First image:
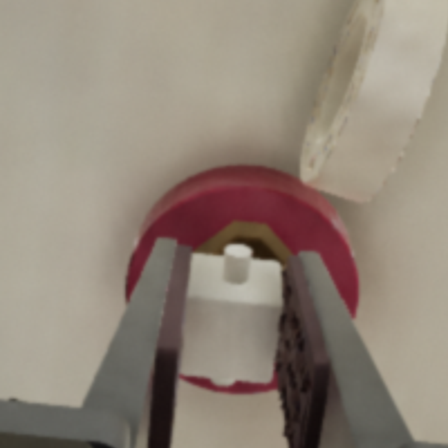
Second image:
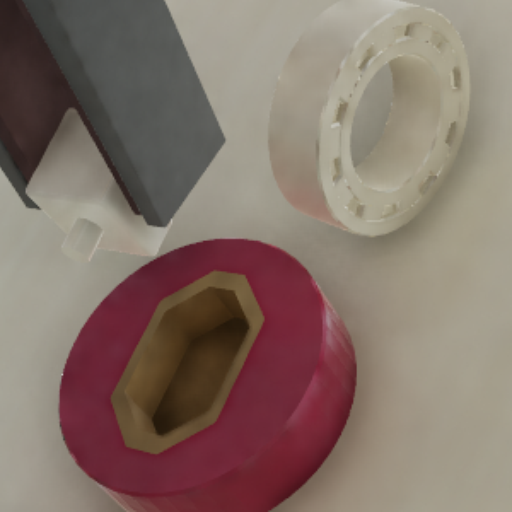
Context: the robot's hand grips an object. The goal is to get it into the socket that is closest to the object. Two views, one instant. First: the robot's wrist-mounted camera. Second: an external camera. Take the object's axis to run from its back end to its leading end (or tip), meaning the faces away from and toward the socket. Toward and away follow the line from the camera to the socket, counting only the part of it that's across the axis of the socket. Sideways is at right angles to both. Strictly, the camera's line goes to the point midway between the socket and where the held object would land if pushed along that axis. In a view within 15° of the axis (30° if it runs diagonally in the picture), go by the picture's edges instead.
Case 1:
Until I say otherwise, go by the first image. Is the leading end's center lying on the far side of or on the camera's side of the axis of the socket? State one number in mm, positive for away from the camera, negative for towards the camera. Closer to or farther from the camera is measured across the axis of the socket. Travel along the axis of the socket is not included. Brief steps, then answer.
The first image: leading end at [230, 294], socket at [240, 297]
The second image: leading end at [137, 209], socket at [186, 358]
Let g be the gap along the axis, d the offset away from the first image's camera, and s the offset to the right in the first image
s ≈ -2.0 mm
In the first image it looks -0.6 mm out along the axis: 0.45 g + 0.89 d + 0.01 s = -0.6
In the second image it looks 24.2 mm out along the axis: 0.68 g - 0.41 d - 0.61 s = 24.2
Solving: g = 25.6 mm, d = -13.6 mm
Final answer: -13.6
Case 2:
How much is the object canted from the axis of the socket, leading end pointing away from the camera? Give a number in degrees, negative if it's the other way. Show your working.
If it were straight, the object would be seen about 27° from end-on
It's seen about 30° from end-on
Its back end leans 30 - 27 = 3° away from the camera, so its leading end points towards the camera
Final answer: -3
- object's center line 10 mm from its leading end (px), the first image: [229, 321]
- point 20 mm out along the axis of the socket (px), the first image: [240, 341]
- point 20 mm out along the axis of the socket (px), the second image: [132, 296]
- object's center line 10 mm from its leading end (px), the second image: [106, 177]
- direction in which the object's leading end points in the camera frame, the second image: [0.44, 0.53, 0.72]
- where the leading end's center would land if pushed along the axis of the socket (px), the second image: [204, 293]
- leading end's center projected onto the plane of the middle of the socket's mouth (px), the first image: [232, 241]
